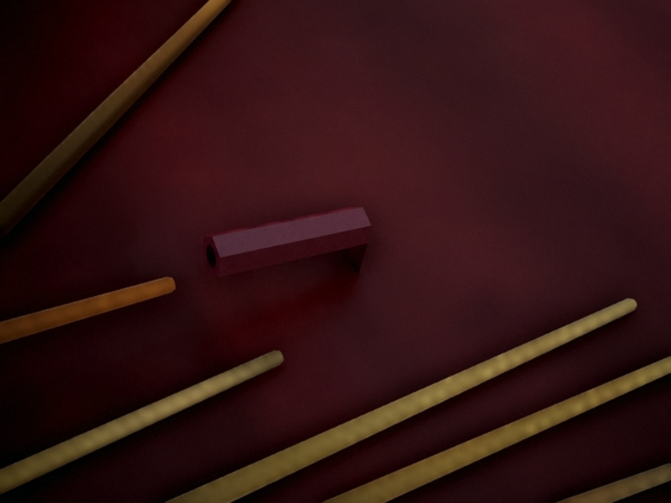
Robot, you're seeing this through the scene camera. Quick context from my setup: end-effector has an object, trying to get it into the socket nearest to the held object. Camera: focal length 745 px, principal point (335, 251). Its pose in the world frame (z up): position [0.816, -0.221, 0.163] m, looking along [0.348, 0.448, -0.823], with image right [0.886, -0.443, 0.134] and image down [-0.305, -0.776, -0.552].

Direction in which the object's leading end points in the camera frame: [0.86, -0.25, 0.45]
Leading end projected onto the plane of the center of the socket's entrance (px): (209, 275)
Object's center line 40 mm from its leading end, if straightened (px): (13, 319)
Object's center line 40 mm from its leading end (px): (14, 328)
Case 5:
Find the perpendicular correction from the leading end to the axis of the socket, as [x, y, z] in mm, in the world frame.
[1.2, 1.9, 6.2]
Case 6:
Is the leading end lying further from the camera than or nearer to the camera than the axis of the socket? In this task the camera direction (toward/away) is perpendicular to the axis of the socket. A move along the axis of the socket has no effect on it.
Further
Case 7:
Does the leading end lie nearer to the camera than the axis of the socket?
No
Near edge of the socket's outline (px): (215, 255)
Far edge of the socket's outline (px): (206, 257)
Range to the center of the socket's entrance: 20.1 cm
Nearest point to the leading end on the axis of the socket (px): (174, 263)
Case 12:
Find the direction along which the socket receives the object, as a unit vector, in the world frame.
[0.98, 0.00, -0.20]
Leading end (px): (173, 283)
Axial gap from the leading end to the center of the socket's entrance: 10 mm
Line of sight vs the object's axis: 76 degrees
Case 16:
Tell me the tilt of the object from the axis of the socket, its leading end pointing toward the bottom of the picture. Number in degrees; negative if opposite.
-3
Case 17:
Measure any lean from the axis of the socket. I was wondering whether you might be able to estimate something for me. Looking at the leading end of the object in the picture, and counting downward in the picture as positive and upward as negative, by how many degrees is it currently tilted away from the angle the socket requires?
-3°
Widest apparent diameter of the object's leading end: 16 px
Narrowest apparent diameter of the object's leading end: 4 px
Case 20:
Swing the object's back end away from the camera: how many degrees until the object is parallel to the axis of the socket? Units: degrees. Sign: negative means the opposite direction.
-3
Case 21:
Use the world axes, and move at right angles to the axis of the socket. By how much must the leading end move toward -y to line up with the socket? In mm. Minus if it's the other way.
-2
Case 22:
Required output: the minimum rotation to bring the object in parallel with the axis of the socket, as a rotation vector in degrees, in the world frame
[0, 5, -1]
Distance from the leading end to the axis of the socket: 7 mm
